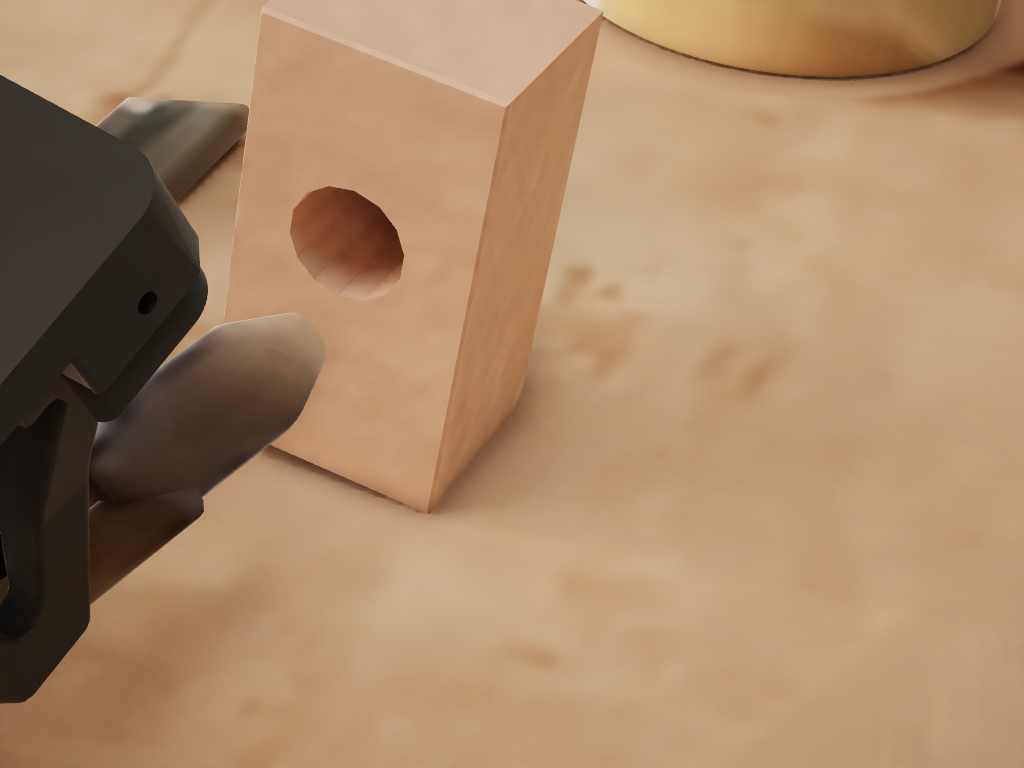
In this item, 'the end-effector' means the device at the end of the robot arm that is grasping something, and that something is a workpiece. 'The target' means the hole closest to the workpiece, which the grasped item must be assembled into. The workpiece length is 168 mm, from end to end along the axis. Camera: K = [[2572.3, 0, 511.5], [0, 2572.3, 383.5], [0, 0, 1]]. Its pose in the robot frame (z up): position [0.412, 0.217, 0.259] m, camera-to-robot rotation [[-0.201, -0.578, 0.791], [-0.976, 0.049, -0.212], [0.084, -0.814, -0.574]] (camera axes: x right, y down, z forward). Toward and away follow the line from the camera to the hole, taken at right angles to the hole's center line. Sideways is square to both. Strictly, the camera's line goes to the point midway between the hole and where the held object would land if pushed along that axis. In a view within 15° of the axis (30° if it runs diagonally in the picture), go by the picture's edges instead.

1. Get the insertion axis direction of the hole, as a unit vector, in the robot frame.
[0.81, -0.59, 0.00]
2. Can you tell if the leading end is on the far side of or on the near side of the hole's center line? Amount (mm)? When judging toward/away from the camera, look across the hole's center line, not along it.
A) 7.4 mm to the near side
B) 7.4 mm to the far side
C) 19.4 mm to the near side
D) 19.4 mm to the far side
A
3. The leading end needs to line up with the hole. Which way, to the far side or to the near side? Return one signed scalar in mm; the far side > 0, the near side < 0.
+7.4
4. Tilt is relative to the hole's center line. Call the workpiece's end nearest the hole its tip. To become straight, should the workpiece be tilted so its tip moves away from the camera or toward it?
It should be tilted so its tip moves away from the camera.
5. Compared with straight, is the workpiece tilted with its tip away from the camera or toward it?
It's tilted with its tip toward the camera.
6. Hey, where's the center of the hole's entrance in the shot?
[346, 244]
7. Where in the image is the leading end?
[304, 338]
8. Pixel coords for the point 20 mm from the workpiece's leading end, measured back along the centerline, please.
[206, 414]
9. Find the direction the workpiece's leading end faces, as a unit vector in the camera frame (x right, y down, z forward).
[0.63, -0.54, 0.55]
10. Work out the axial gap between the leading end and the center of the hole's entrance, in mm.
30.1 mm
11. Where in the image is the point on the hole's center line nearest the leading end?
[250, 337]
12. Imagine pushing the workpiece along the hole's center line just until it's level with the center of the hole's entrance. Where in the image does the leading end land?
[398, 243]
